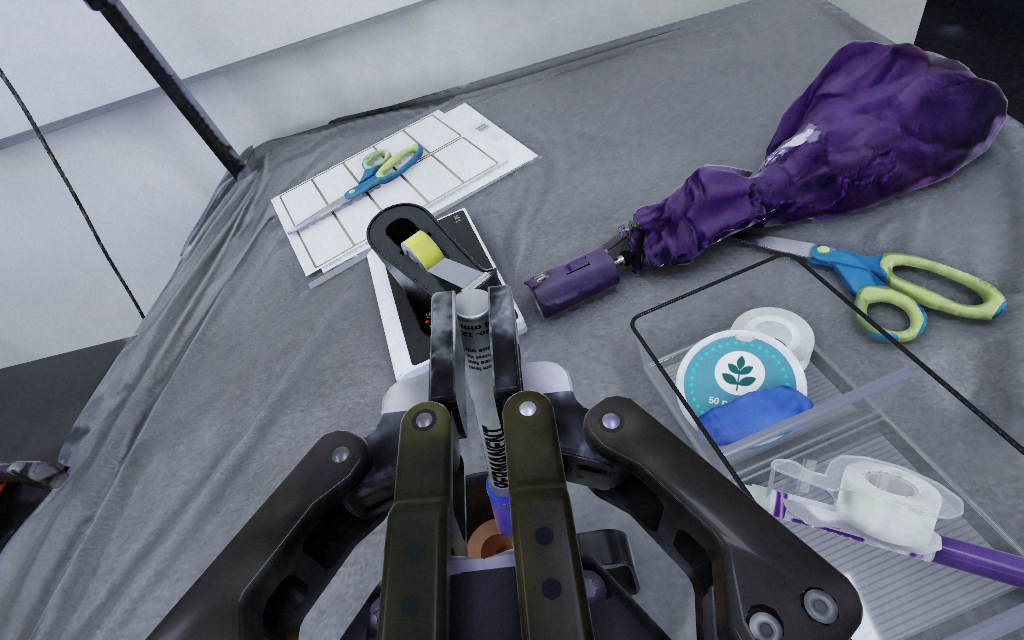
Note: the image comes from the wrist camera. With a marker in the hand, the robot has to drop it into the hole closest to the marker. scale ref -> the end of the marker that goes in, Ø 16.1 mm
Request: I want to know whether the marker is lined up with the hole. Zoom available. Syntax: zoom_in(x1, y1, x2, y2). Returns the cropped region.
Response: zoom_in(420, 450, 560, 590)
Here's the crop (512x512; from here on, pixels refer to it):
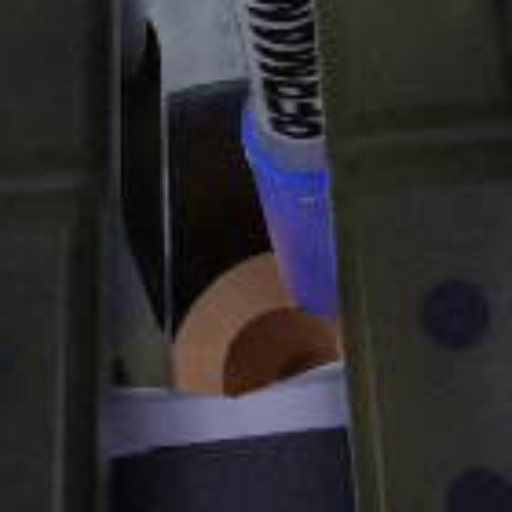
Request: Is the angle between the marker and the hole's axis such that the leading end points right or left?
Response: left
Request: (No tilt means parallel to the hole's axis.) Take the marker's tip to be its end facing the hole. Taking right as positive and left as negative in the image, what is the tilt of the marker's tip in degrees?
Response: -11°
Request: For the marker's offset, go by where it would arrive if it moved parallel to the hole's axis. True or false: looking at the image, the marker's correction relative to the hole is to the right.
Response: False
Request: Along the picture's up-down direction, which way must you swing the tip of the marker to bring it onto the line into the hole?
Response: Upward
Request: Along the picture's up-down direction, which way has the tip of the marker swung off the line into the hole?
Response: Downward
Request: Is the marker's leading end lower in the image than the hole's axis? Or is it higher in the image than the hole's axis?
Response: higher
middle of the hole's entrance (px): (280, 370)
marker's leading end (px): (333, 265)
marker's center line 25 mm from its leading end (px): (321, 192)
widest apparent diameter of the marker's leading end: 109 px
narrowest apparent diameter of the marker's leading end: 106 px
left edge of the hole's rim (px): (222, 375)
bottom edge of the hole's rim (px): (279, 436)
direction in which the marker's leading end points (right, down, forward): [0.07, 0.68, 0.73]
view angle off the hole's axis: 23°
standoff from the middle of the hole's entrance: 3.2 mm
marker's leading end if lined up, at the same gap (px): (274, 363)
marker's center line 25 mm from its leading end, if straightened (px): (287, 200)
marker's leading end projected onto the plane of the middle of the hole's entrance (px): (339, 272)
